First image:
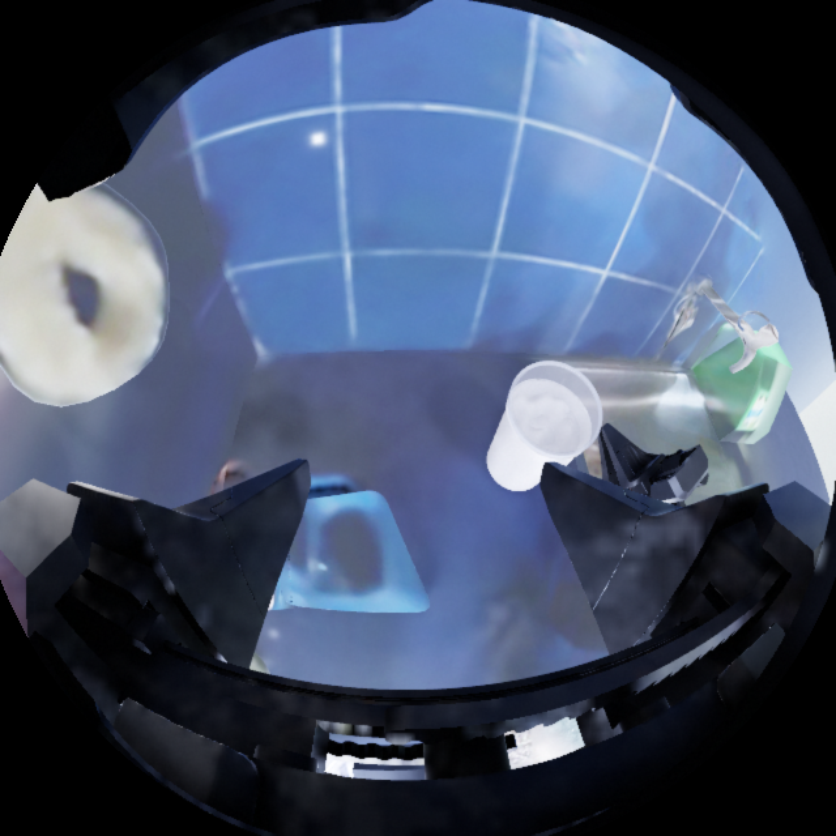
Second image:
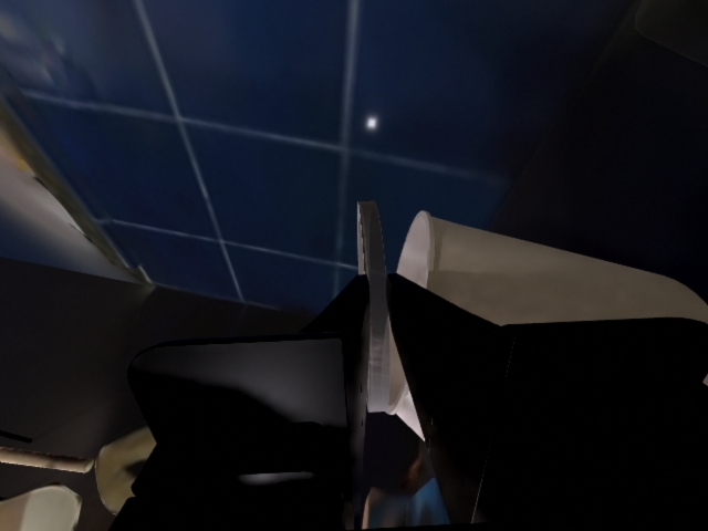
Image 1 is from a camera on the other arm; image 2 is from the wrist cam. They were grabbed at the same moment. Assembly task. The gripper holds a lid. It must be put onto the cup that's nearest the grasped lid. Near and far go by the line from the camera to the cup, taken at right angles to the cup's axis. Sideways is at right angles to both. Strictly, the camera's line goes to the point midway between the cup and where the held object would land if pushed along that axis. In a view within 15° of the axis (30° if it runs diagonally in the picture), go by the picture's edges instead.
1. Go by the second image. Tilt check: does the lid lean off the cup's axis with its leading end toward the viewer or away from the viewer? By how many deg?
0°

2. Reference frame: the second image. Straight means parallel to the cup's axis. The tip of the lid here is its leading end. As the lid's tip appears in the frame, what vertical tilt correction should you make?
Tip tilted down

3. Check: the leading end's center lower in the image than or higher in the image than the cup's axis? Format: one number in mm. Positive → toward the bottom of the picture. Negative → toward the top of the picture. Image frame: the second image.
-0.6
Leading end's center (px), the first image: (555, 408)
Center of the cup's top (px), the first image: (551, 415)
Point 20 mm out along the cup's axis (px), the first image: (558, 406)
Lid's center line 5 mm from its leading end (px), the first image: (557, 406)
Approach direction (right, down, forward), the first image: [-0.06, 0.53, 0.84]
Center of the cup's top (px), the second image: (400, 307)
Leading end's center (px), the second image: (376, 301)
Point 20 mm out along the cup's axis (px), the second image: (366, 300)
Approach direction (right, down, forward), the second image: [0.98, 0.19, -0.02]
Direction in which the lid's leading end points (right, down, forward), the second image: [1.00, -0.05, 0.01]
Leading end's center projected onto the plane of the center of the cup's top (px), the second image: (400, 306)
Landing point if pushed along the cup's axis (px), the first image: (550, 415)

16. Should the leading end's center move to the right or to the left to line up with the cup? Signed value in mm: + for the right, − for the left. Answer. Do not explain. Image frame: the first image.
0.8
